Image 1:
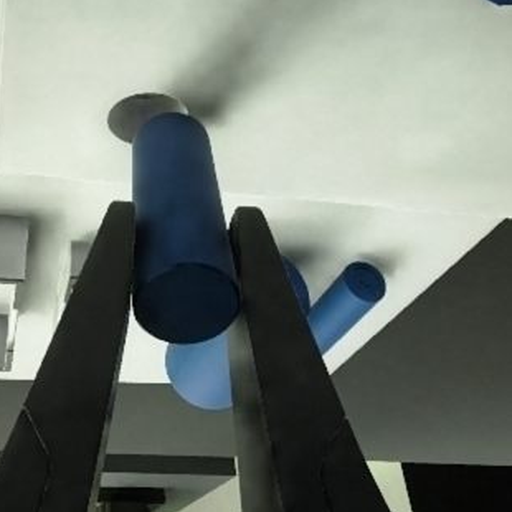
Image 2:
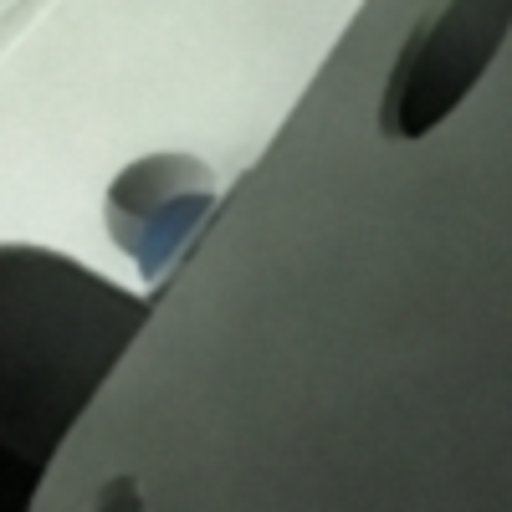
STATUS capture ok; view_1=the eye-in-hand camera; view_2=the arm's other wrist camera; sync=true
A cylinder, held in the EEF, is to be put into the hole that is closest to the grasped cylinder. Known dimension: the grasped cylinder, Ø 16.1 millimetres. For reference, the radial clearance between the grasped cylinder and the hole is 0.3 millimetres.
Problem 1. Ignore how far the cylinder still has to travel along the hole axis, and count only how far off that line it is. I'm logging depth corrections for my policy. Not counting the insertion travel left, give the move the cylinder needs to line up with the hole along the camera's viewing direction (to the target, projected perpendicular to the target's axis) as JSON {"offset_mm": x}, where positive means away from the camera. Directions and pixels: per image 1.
{"offset_mm": -1.5}
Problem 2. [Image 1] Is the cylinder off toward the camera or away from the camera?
away from the camera
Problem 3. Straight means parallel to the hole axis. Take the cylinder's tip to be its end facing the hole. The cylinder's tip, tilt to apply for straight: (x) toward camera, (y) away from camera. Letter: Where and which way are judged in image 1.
x
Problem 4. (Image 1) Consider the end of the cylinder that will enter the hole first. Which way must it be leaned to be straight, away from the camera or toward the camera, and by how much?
Toward the camera, 23°
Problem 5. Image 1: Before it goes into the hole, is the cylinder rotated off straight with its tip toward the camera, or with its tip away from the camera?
It's rotated with its tip away from the camera.
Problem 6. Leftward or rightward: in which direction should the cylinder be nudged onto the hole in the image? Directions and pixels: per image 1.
Leftward
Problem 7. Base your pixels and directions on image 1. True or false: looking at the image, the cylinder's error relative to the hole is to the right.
True
